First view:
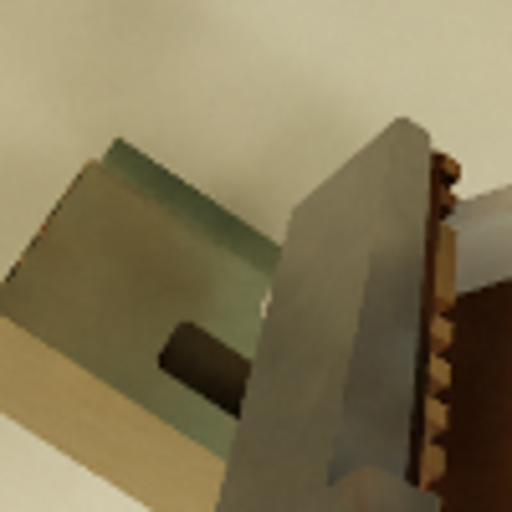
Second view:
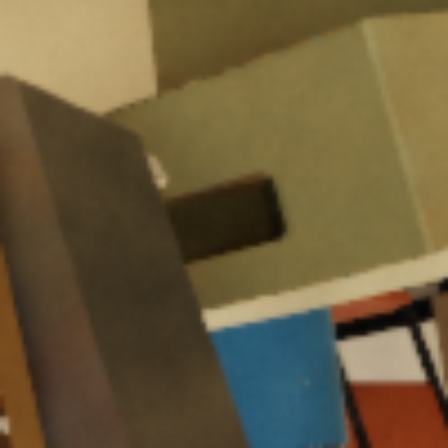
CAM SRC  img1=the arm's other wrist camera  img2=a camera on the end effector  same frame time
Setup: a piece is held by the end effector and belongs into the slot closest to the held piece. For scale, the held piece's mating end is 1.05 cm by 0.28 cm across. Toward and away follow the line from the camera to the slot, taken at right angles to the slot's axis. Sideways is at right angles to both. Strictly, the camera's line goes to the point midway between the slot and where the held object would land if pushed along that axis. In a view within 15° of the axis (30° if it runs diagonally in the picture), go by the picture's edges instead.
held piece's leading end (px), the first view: (273, 316)
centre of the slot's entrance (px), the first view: (222, 375)
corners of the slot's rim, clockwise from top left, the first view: (182, 315), (289, 386), (262, 436), (153, 364)
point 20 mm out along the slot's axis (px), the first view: (286, 320)
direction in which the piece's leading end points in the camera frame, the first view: [-0.49, 0.22, 0.84]
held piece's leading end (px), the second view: (151, 179)
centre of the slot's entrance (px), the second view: (219, 219)
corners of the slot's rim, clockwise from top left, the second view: (153, 202), (269, 168), (288, 237), (170, 268)
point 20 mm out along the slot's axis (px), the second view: (85, 248)
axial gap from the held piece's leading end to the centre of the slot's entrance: 9.1 mm
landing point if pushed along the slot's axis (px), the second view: (208, 169)
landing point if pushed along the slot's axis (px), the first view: (245, 341)
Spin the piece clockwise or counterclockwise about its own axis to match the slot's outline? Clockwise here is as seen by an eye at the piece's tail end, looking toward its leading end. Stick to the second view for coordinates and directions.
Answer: clockwise
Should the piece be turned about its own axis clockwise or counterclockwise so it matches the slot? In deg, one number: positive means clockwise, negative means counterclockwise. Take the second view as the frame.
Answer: 18
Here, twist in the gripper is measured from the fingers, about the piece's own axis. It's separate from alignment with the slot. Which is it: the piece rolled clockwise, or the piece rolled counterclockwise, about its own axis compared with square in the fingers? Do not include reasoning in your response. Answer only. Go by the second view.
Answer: counterclockwise
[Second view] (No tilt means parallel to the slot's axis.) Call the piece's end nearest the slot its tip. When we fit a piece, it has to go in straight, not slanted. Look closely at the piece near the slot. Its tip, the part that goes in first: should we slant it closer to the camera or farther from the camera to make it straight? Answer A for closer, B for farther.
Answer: A
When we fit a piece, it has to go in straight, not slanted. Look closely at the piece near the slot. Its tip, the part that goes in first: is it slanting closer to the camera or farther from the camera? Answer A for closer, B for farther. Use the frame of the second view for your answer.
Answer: B
